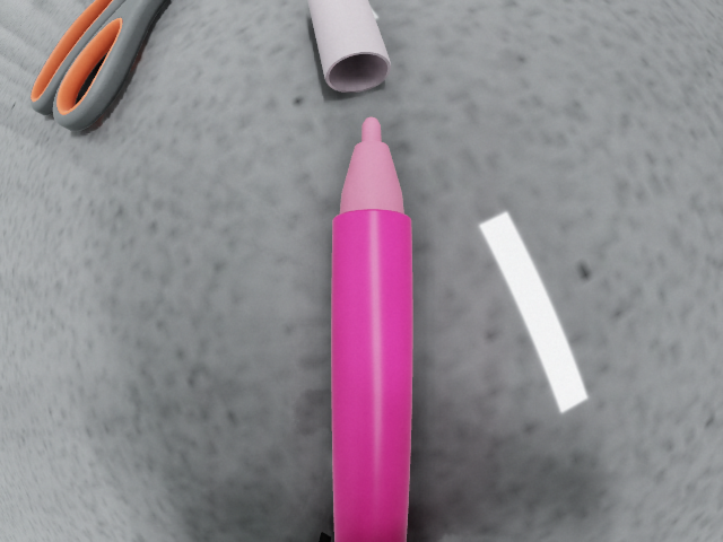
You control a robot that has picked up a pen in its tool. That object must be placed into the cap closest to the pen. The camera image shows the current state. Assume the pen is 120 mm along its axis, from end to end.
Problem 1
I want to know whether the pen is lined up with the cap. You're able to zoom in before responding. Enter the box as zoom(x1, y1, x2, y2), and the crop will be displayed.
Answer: zoom(240, 0, 530, 290)
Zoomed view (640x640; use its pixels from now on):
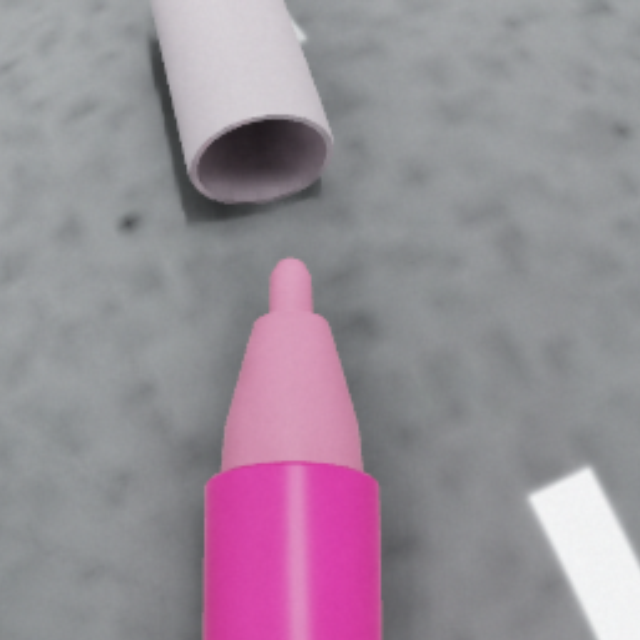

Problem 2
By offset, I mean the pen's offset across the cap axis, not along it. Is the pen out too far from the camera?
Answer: No

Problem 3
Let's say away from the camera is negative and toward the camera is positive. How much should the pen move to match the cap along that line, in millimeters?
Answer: -1.9 mm

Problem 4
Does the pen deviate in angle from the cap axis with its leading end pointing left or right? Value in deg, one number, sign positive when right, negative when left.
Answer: +12.0

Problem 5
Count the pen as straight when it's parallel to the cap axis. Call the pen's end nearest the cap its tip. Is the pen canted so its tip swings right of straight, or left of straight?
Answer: Right
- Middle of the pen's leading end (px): (290, 264)
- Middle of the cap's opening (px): (262, 162)
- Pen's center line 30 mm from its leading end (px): (292, 565)
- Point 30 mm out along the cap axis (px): (327, 406)
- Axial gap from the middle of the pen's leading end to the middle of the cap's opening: 15.1 mm
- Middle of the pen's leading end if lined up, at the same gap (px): (292, 273)
